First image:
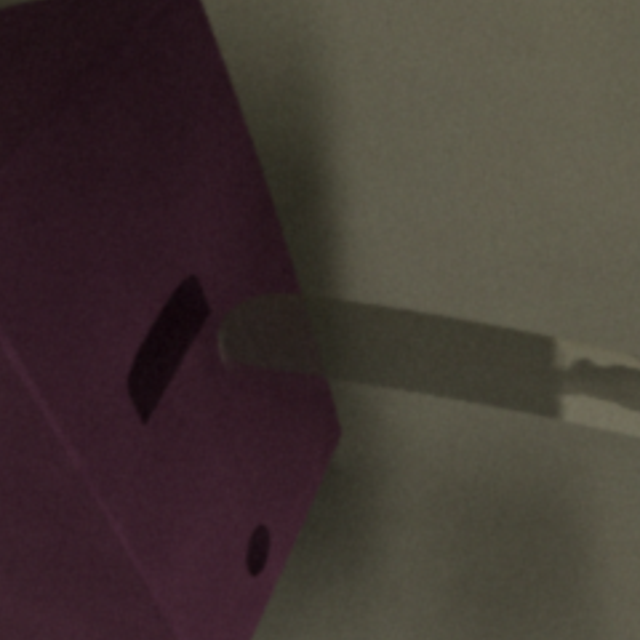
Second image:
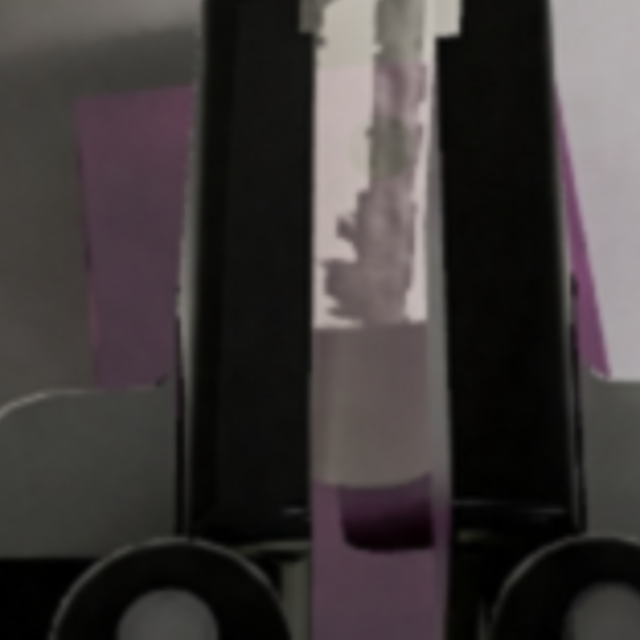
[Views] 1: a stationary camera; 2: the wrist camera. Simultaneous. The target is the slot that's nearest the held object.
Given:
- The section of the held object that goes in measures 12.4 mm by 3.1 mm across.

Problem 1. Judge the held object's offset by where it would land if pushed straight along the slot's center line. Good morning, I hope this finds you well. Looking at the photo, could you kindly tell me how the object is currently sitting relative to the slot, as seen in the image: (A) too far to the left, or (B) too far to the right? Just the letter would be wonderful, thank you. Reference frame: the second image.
A

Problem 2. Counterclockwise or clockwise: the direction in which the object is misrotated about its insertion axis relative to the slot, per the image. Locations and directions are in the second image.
clockwise

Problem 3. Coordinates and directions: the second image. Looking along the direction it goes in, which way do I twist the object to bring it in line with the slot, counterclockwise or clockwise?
Twist it 9° counterclockwise.

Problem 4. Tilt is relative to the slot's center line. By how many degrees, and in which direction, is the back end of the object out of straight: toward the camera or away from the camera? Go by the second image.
6°, away from the camera

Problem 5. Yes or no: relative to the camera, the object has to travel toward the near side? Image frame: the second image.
Yes
